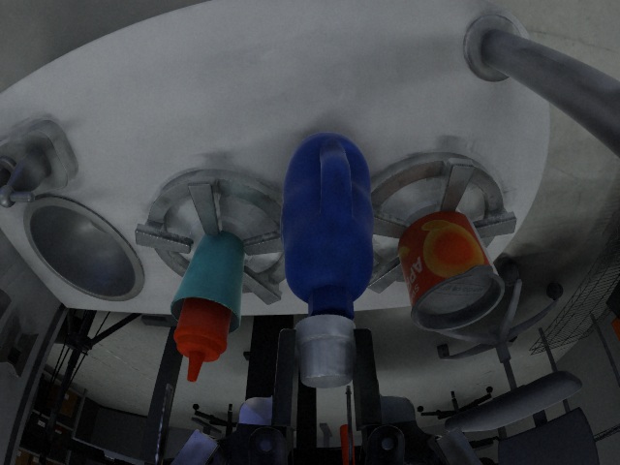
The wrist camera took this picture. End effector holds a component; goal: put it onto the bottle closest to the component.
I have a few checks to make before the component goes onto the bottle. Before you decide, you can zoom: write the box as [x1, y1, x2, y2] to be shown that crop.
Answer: [260, 280, 390, 410]
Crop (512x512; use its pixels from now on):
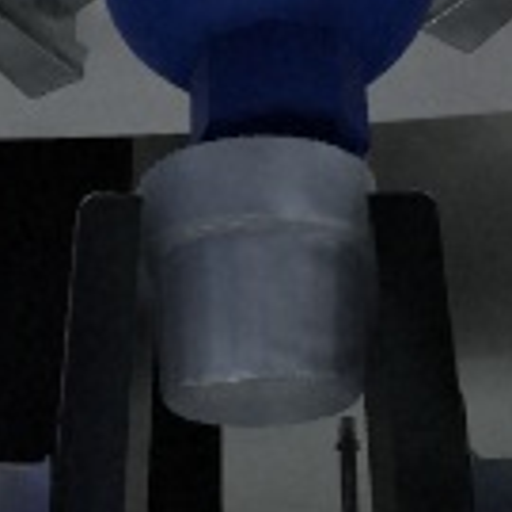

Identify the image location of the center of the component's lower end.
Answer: (256, 188)

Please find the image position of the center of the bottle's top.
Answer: (280, 154)

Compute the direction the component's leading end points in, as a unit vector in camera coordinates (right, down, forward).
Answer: [0.00, -0.73, 0.69]

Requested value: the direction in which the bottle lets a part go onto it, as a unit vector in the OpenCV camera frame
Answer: [0.01, -0.68, 0.73]

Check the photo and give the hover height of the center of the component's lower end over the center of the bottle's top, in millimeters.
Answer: 6

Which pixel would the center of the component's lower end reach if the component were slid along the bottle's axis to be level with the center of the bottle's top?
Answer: (255, 142)

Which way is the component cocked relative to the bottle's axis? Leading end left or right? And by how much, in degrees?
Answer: 0.0 deg

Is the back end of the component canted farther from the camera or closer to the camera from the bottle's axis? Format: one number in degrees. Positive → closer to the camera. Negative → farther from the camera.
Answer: -3.6

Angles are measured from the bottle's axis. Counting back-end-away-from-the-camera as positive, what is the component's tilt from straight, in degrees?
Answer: 3.6 degrees

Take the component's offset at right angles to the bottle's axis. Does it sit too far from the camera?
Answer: No.

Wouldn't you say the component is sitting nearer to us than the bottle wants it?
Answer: Yes

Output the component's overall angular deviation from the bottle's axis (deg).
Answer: 3.6
